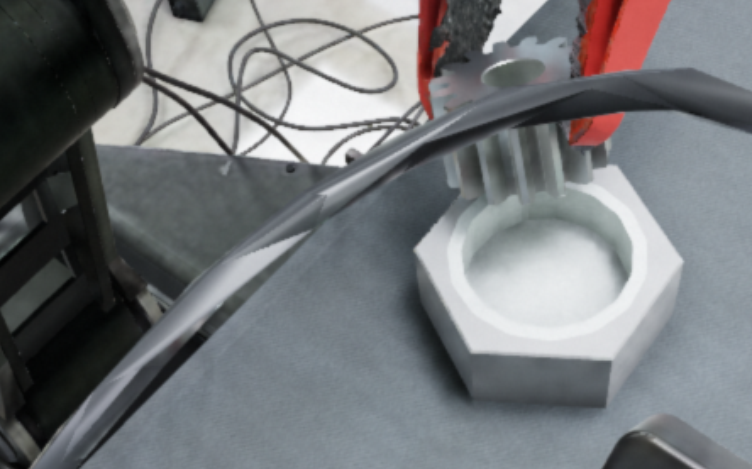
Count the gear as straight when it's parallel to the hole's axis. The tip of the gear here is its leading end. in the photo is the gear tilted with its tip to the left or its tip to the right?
right
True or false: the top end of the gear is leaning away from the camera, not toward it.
True
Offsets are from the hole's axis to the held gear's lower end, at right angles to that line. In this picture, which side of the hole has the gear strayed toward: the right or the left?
It has strayed toward the left.
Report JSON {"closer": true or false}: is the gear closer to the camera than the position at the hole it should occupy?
{"closer": false}
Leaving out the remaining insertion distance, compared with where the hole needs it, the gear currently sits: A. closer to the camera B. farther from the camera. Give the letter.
B
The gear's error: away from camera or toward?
Away from the camera.
